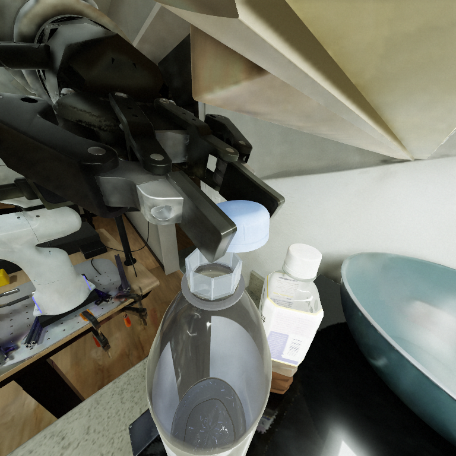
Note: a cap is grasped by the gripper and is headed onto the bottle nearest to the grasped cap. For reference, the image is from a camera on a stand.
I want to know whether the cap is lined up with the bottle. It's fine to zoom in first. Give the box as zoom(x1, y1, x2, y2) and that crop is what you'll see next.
zoom(150, 170, 300, 320)
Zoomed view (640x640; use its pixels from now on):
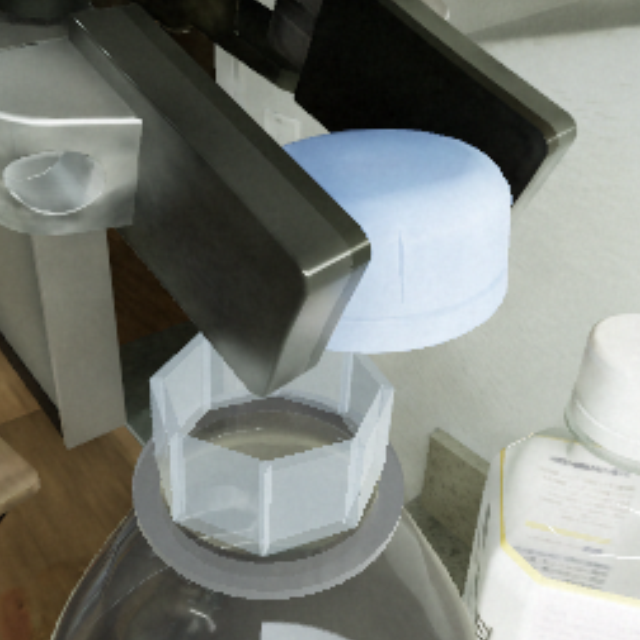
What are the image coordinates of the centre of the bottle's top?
x=274, y=383
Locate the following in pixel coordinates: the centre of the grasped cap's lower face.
x=370, y=277
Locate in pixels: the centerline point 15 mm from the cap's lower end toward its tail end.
x=366, y=160
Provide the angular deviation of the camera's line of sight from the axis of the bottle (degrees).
53°
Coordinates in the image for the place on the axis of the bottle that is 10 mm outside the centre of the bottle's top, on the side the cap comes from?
x=275, y=305
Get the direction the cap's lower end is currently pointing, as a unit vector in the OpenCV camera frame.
[0.06, 0.90, 0.44]
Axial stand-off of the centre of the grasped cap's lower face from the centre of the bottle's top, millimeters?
7.9 mm
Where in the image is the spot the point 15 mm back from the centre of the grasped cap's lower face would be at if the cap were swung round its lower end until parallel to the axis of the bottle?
x=381, y=160
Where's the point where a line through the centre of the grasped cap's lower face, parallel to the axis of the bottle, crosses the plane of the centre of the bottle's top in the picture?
x=365, y=332
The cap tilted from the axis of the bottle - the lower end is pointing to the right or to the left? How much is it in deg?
Right, 7°
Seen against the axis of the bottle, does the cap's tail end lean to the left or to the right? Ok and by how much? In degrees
Left, 7°
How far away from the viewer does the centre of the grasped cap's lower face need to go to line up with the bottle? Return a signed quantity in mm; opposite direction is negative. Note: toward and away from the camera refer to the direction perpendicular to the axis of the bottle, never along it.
-11.4
